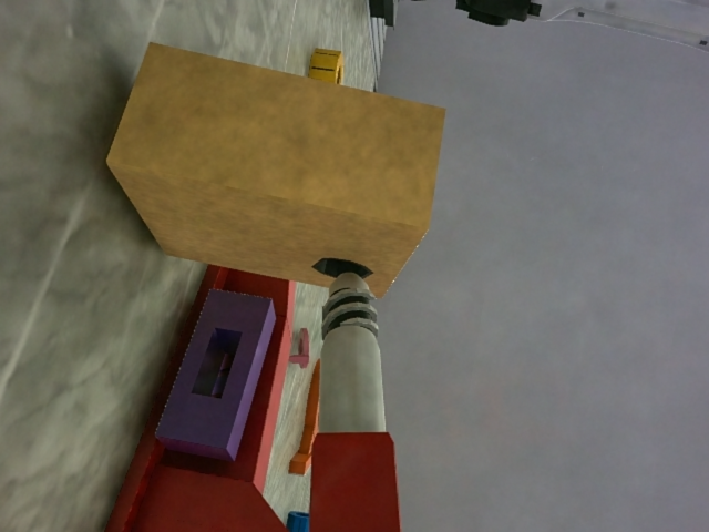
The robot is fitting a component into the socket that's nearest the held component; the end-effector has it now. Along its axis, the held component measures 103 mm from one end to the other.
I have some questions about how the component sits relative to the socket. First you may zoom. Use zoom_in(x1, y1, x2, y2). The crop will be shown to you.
zoom_in(200, 210, 440, 450)
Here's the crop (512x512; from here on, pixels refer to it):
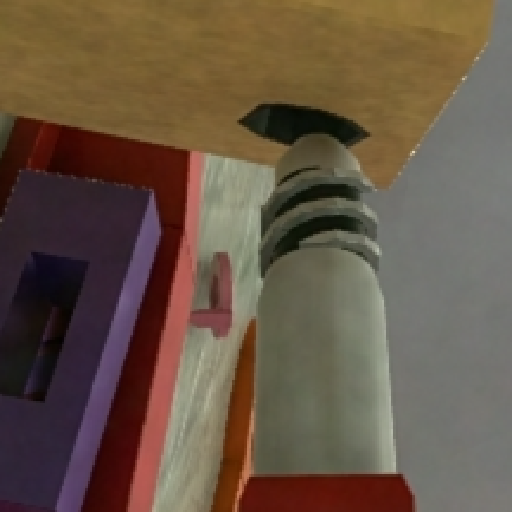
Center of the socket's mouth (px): (303,128)
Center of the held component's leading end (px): (317,150)
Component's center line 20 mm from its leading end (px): (319,273)
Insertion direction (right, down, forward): [0.17, -0.93, 0.32]
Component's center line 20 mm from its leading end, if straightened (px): (288,303)
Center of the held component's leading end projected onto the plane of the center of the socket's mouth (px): (322,119)
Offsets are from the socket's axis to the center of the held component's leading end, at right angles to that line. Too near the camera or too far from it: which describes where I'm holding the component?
Too near the camera.
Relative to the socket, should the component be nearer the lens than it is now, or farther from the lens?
Farther
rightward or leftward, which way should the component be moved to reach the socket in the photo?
leftward
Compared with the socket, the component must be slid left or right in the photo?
Left
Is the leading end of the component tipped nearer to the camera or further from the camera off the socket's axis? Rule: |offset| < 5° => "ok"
Further
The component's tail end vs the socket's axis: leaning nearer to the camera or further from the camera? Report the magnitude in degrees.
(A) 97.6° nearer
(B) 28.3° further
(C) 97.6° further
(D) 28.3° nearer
D
